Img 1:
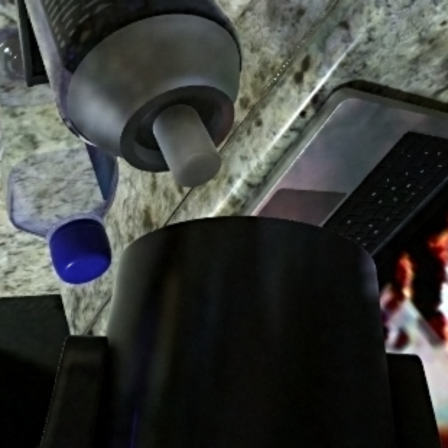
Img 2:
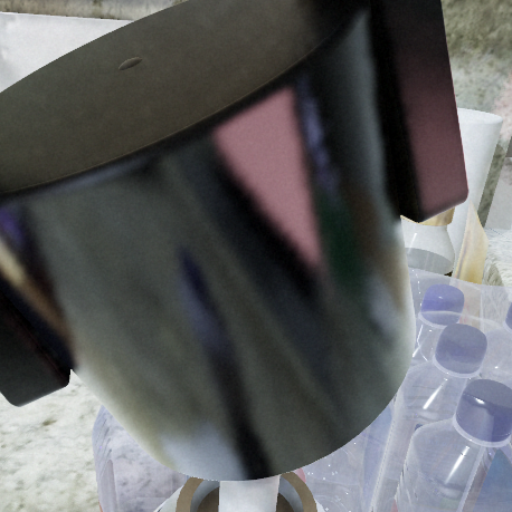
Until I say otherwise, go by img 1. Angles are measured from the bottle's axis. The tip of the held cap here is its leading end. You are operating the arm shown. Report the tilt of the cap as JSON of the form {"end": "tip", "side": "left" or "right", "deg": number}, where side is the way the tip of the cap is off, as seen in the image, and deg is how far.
{"end": "tip", "side": "right", "deg": 26}

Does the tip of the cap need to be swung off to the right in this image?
No.
